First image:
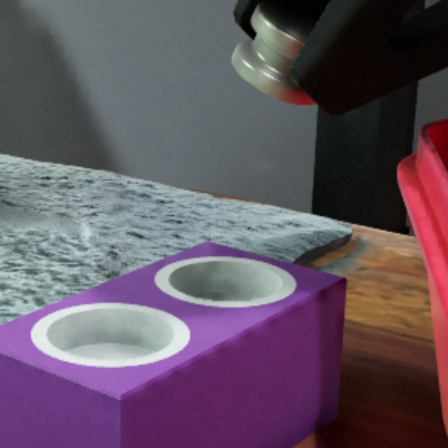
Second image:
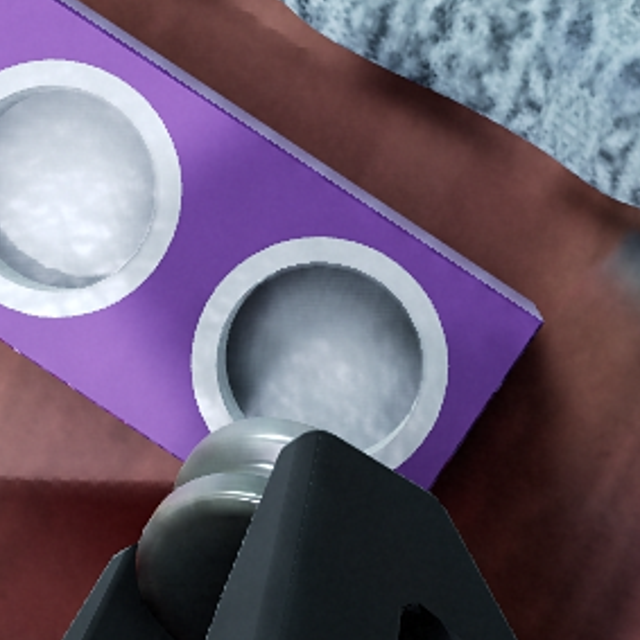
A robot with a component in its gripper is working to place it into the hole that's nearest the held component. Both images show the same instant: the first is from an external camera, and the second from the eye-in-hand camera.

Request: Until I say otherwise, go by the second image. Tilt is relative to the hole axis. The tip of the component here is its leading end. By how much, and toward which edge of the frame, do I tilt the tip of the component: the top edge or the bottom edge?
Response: 23° toward the bottom edge

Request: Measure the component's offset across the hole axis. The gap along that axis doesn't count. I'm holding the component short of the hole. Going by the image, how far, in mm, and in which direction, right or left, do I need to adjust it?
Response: 0.6 mm, left

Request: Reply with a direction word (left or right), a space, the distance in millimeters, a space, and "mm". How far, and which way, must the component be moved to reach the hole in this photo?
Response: left 0.6 mm

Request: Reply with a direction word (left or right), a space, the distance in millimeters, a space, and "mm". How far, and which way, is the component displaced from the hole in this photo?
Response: right 0.6 mm

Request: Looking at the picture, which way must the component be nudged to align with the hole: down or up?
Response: Up

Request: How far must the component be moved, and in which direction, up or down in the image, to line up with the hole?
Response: 7.2 mm up

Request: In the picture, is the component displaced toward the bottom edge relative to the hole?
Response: Yes

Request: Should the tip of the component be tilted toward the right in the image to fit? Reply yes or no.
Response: no

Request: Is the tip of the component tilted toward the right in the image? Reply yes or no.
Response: yes
